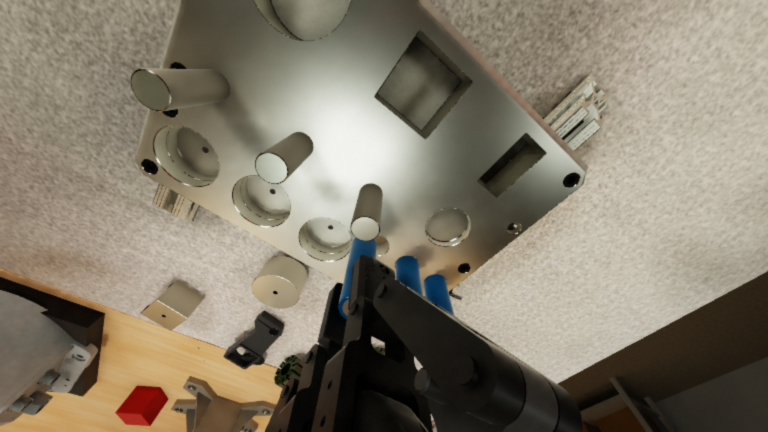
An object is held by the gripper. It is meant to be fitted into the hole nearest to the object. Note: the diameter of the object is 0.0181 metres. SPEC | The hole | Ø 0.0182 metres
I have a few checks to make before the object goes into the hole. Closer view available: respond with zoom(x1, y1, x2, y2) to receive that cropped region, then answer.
zoom(310, 190, 410, 290)
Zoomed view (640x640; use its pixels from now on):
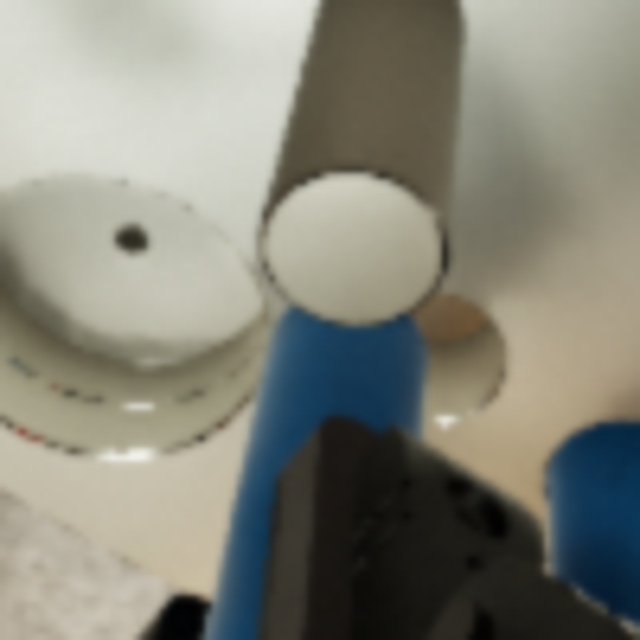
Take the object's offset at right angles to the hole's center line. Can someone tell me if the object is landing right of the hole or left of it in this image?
It's landing left of it.
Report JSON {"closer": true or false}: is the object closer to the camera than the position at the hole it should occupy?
{"closer": true}
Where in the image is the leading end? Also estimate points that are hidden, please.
(347,353)
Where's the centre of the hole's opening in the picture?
(425,359)
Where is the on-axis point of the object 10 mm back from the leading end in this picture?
(341,399)
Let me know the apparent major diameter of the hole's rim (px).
158 px
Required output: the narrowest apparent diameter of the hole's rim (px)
127 px
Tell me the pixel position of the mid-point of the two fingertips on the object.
(318,626)
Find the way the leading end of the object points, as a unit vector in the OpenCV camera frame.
[0.00, -0.40, 0.92]
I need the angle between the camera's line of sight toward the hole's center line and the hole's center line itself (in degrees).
36°
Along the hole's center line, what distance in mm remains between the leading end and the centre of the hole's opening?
3.1 mm
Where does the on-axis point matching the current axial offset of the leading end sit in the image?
(424,375)
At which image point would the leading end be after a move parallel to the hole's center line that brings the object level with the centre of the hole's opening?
(350,337)
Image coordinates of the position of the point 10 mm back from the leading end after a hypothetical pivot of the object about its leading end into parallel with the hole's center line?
(339,407)
